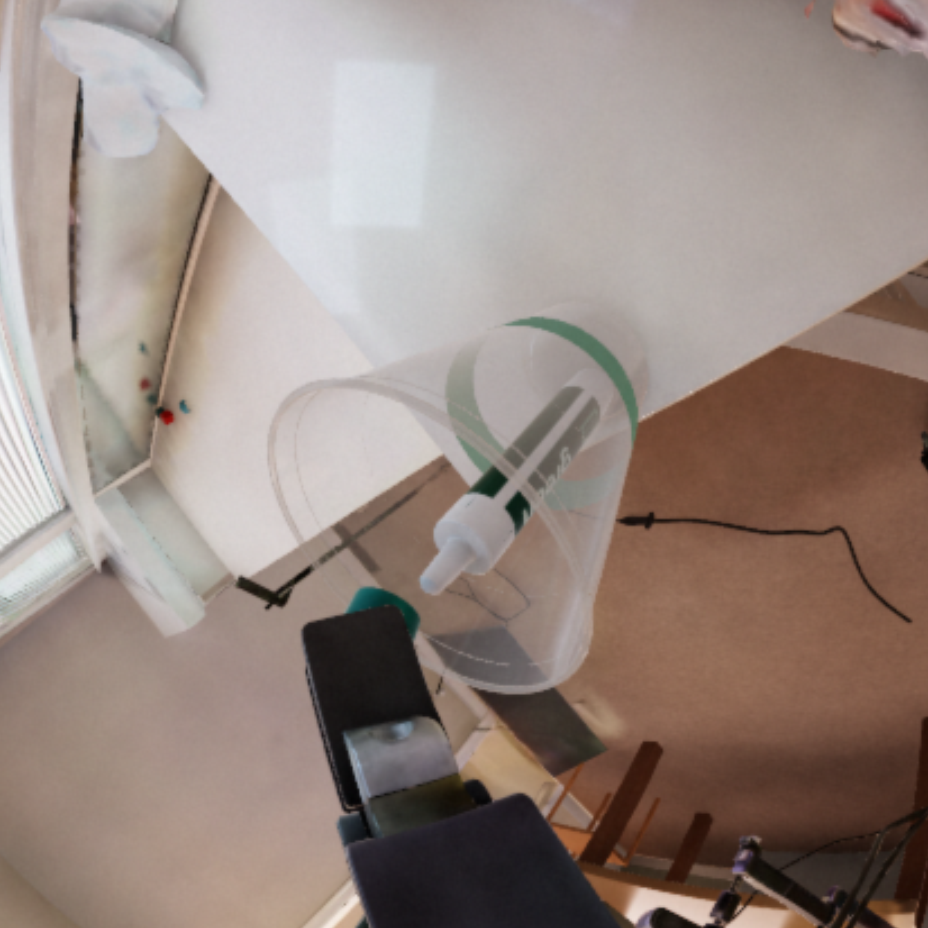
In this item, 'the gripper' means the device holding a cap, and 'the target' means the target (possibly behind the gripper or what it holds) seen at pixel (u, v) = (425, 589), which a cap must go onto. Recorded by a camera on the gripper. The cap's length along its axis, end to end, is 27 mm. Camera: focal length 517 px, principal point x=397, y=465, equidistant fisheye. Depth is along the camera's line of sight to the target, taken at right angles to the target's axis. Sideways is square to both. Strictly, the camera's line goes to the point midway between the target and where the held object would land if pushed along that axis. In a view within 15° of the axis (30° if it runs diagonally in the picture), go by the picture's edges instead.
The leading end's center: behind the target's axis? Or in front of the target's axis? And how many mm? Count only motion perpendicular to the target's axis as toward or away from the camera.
behind, 5.2 mm
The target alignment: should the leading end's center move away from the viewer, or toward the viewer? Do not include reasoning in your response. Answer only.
toward
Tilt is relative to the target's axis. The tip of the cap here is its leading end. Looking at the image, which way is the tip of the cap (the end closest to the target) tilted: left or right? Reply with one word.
left
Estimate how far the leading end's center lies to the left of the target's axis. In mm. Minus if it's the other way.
3.8
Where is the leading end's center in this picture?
x=388, y=607
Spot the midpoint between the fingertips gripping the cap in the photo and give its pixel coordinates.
x=349, y=641
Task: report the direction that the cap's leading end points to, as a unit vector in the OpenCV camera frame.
[0.35, -0.69, 0.63]
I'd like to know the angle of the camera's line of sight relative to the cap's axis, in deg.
65°
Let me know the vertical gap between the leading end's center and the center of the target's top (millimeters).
7.5 mm
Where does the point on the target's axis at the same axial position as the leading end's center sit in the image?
x=406, y=611
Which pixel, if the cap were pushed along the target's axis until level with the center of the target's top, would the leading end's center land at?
x=407, y=586
